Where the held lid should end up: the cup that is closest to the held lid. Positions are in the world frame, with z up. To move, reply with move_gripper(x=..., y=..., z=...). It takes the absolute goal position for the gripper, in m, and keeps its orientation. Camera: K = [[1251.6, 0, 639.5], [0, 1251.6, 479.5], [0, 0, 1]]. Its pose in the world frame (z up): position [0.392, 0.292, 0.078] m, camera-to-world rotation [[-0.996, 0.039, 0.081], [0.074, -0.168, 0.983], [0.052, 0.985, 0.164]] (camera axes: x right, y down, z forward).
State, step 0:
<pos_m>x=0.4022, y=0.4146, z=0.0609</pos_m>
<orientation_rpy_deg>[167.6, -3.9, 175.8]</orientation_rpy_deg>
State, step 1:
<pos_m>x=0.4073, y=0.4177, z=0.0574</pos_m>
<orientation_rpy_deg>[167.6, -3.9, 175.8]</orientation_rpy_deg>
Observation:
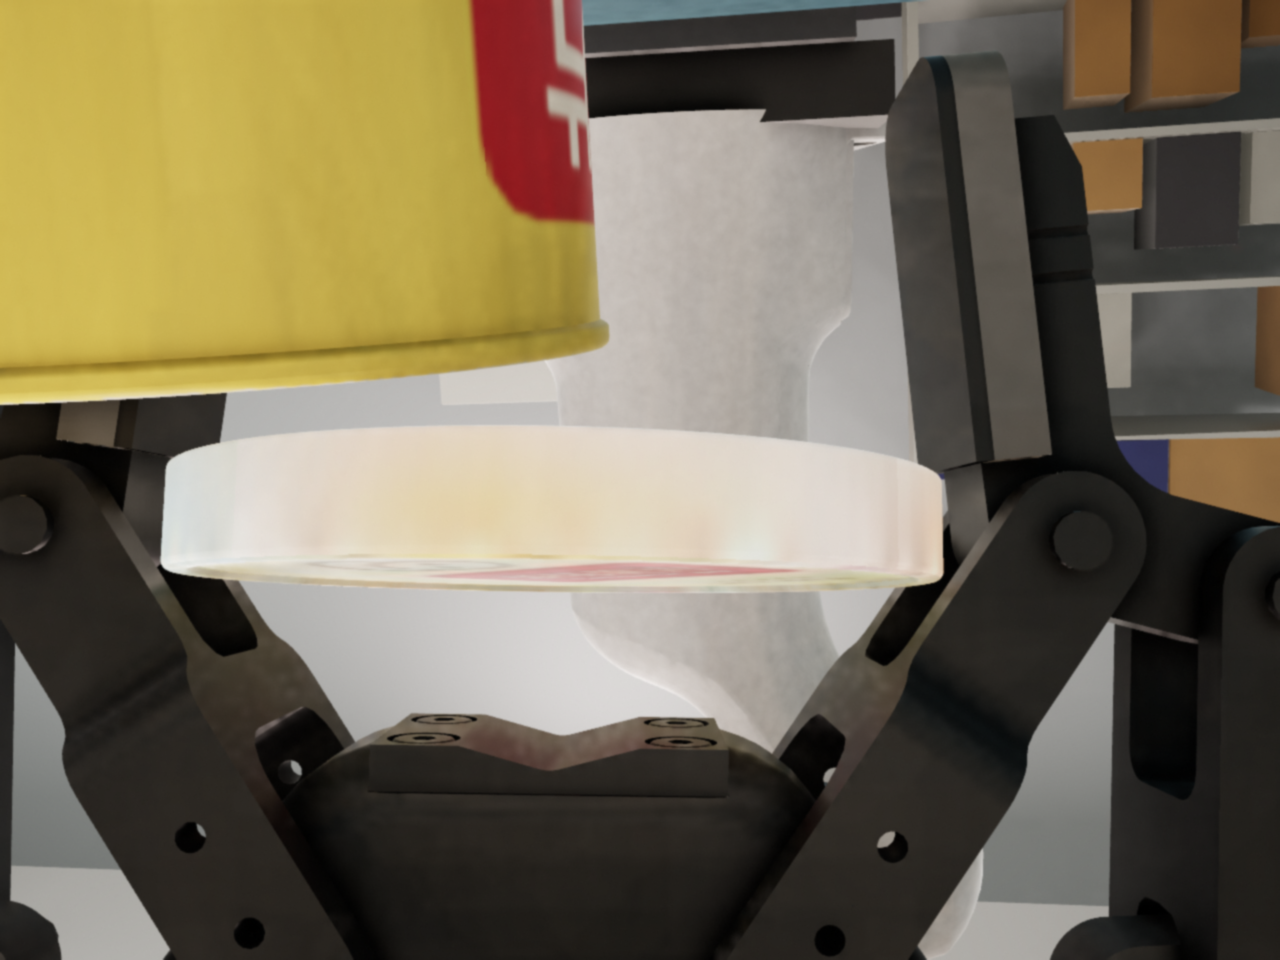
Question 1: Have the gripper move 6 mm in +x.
move_gripper(x=0.4133, y=0.4177, z=0.0574)

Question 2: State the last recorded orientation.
[167.6, -3.9, 175.8]
